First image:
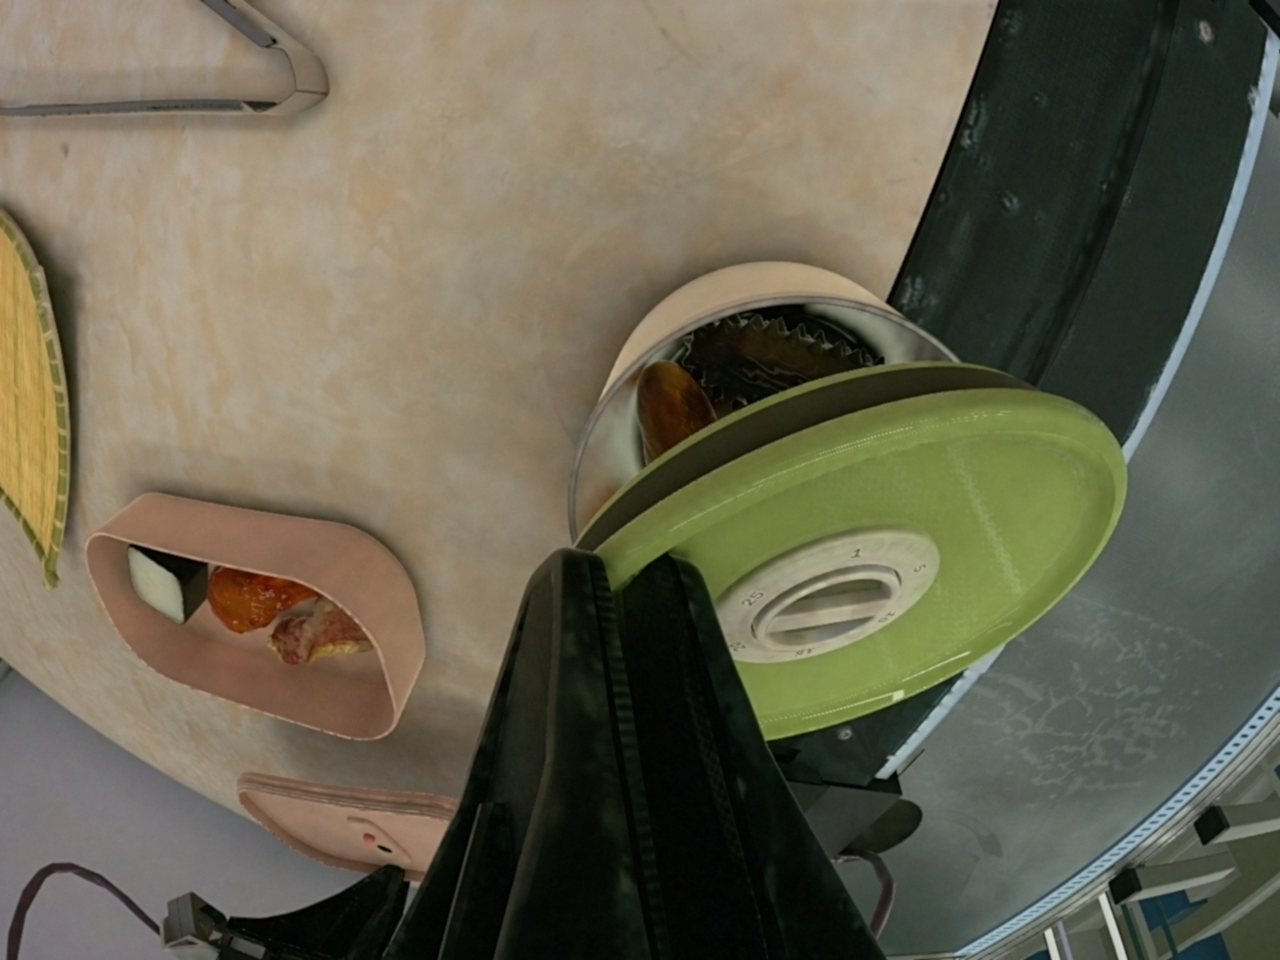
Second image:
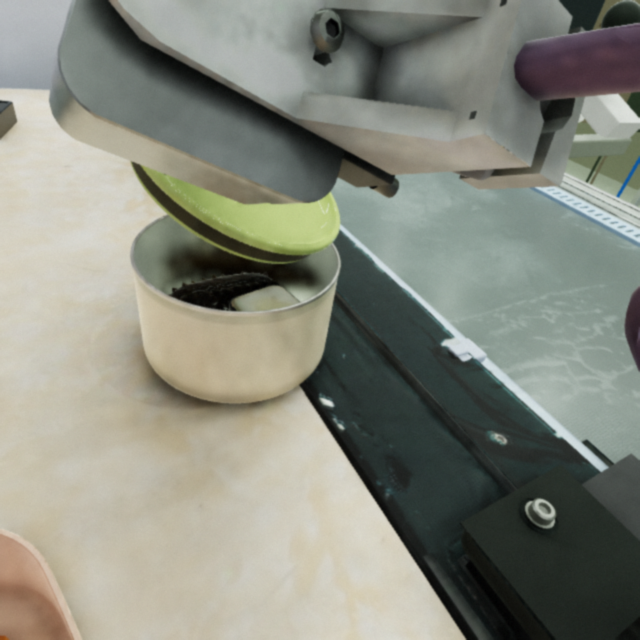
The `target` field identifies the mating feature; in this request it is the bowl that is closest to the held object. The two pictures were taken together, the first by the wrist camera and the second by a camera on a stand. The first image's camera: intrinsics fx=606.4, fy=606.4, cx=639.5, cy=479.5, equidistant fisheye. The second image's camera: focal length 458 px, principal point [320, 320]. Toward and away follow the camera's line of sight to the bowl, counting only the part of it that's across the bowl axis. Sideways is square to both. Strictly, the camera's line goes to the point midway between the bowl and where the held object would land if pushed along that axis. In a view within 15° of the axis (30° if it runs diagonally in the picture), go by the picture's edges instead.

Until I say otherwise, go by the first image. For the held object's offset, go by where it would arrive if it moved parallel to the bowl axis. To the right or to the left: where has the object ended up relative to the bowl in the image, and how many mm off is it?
To the right, 4.6 mm

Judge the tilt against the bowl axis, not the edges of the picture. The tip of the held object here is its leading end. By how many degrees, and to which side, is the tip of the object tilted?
4° to the left

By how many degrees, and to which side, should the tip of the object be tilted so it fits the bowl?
4° to the right

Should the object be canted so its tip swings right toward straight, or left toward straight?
Right

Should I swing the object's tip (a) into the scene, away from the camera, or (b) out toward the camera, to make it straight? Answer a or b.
a

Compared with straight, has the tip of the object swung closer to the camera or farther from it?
closer

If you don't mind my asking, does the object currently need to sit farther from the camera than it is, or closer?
farther

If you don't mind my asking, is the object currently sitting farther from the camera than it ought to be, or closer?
closer
